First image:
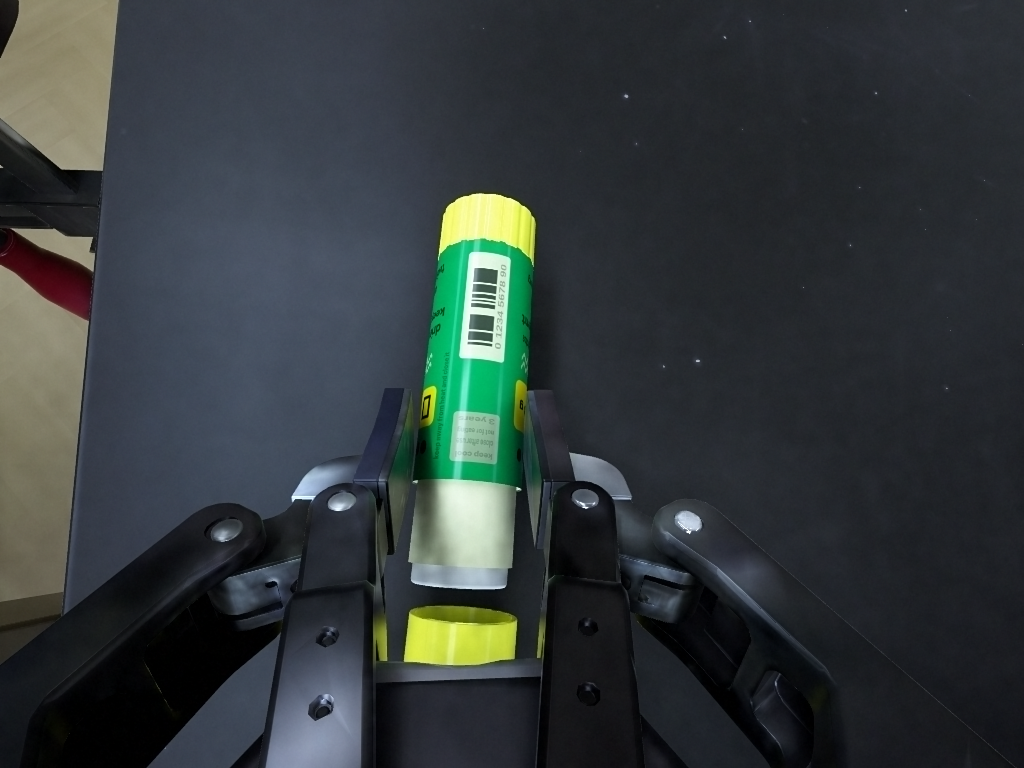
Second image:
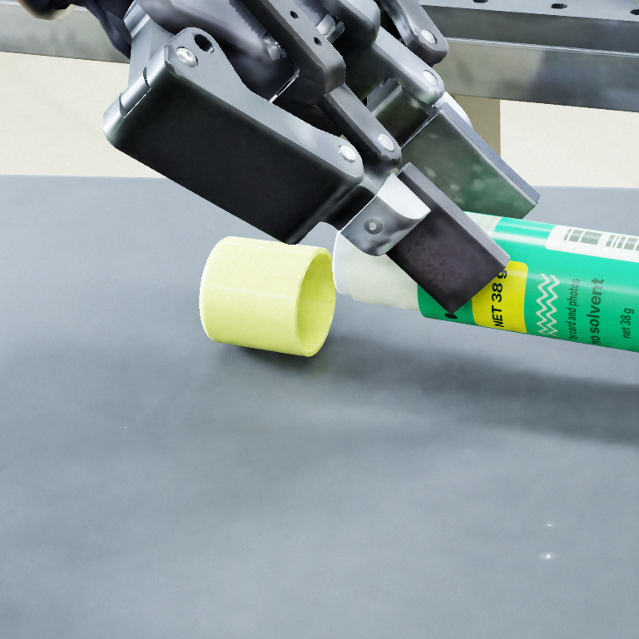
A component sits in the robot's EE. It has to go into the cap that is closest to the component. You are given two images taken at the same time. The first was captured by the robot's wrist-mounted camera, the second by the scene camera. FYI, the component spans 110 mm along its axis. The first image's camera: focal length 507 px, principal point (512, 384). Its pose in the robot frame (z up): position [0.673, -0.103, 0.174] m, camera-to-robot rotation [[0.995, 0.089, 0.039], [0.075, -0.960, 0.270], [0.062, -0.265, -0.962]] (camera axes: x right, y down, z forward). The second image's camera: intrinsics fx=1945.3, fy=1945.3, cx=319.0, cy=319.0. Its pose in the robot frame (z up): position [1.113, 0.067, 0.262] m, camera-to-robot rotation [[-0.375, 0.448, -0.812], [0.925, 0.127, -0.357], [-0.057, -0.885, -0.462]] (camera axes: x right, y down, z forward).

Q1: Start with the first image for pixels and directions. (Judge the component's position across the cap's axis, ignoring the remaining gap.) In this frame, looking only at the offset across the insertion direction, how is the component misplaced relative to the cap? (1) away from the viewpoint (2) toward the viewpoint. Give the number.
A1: 2
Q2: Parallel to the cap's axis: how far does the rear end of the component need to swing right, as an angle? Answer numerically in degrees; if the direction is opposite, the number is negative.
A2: +0.7
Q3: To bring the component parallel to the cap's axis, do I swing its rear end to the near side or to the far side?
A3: Near side
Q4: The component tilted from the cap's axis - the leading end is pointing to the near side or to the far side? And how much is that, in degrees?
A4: 1.7° to the near side
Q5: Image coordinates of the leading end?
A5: (458, 584)
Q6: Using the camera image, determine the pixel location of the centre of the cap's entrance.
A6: (463, 614)
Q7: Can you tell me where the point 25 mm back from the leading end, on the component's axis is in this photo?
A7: (467, 487)
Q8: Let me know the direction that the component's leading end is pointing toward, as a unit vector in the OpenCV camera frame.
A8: [-0.06, 0.95, -0.31]
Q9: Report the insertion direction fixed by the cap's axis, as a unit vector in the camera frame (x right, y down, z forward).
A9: [-0.07, 0.96, -0.28]
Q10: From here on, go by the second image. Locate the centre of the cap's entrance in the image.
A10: (316, 302)
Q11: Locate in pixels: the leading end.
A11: (347, 249)
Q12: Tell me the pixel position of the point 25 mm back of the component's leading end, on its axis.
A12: (434, 263)
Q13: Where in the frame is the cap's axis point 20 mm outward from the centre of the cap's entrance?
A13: (383, 312)
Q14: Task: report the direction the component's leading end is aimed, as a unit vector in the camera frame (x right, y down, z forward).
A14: [-0.93, -0.16, 0.33]
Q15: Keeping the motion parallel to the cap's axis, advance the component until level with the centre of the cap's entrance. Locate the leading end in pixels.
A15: (315, 245)
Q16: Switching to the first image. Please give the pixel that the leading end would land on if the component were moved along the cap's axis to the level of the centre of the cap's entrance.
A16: (455, 624)
